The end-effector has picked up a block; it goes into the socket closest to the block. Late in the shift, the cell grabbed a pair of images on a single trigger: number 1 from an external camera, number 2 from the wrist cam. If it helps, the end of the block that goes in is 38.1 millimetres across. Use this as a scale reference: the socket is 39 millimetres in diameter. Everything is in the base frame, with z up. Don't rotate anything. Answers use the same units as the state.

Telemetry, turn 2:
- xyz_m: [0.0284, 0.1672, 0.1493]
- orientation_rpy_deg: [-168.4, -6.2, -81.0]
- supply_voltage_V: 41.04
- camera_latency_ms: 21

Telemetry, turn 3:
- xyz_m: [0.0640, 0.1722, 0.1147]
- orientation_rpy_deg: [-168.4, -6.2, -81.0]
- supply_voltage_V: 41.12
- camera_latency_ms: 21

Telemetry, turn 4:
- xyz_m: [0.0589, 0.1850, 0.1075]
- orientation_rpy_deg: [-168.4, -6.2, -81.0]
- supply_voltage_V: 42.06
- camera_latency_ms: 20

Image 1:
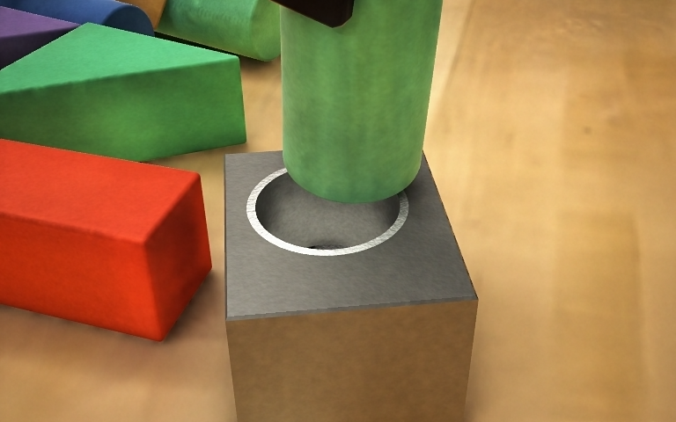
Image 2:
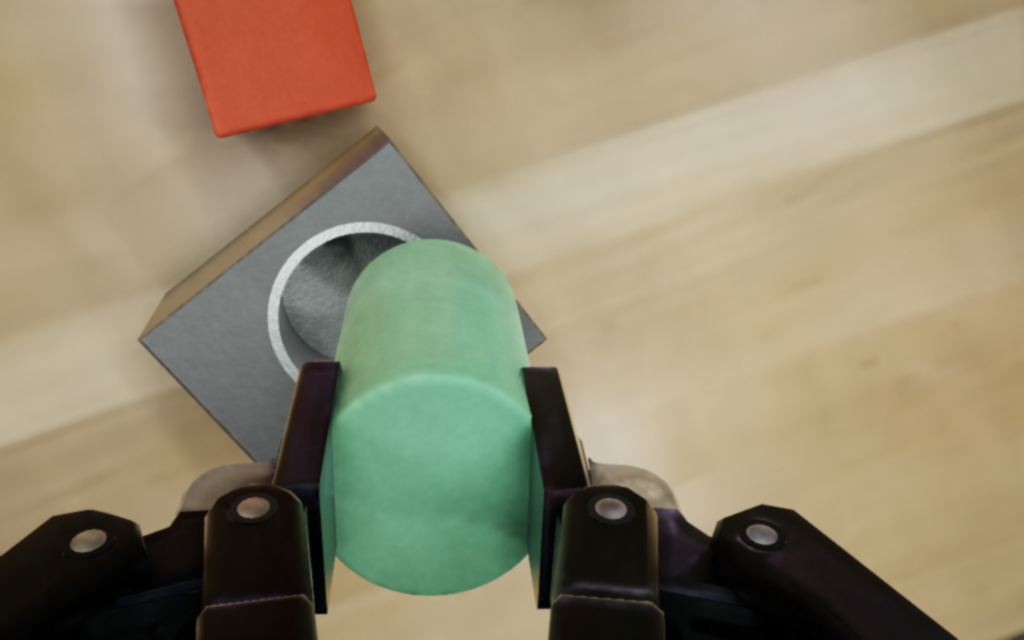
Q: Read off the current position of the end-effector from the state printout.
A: [0.0589, 0.1850, 0.1075]

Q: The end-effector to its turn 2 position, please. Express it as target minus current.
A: [-0.0305, -0.0178, 0.0418]
